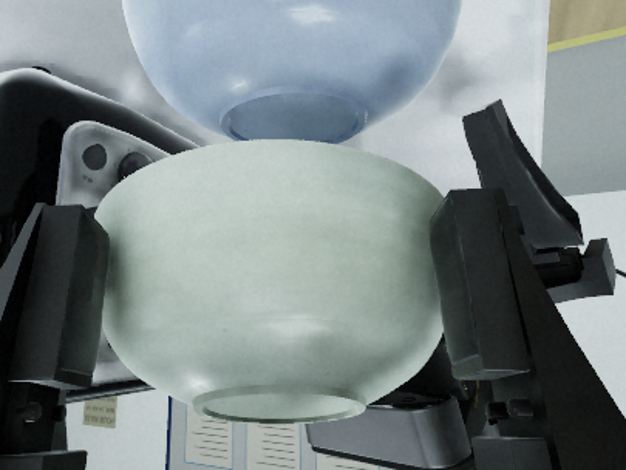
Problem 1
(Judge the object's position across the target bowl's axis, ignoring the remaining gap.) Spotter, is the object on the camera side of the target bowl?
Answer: No
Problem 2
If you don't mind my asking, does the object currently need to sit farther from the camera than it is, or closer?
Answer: closer
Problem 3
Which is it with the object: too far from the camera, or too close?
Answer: Too far from the camera, 14 mm.
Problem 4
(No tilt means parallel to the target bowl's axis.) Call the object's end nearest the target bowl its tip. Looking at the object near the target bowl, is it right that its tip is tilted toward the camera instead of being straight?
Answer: No
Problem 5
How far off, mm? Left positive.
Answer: 8 mm
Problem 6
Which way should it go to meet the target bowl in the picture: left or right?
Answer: Right
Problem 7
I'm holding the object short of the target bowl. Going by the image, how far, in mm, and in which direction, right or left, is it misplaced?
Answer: 8 mm, left
